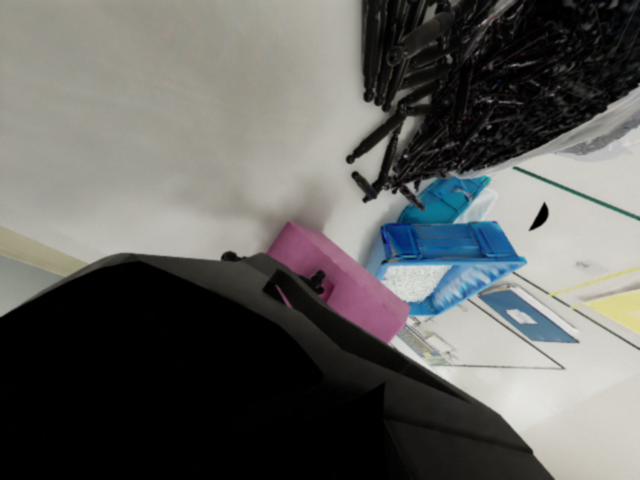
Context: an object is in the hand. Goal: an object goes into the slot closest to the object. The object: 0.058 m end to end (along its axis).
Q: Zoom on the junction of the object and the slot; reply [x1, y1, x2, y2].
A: [180, 210, 380, 410]
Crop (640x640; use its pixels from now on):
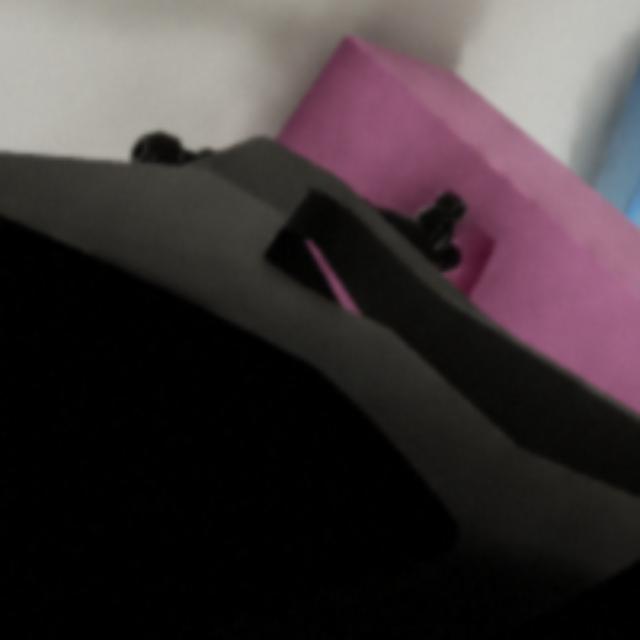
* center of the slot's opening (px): (449, 279)
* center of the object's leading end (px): (451, 258)
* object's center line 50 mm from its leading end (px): (200, 171)
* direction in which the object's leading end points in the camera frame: [0.62, 0.38, 0.68]
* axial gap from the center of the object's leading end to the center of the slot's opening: 2.1 mm
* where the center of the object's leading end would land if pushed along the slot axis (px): (456, 257)
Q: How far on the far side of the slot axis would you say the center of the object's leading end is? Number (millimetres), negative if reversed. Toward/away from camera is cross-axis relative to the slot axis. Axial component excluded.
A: -2.3
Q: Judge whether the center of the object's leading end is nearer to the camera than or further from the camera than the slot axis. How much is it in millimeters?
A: nearer, 2.3 mm
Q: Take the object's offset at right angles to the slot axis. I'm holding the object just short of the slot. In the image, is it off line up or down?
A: up
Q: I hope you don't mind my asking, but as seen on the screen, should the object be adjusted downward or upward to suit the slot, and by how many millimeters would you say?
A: Downward, 3.5 mm
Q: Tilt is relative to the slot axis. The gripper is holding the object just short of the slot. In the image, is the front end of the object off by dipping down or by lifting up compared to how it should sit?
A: down
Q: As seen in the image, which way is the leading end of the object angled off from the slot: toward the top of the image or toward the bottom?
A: bottom
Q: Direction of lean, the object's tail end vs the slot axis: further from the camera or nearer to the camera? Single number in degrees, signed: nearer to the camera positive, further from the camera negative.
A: -9
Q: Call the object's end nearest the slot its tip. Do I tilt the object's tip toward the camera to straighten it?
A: No.
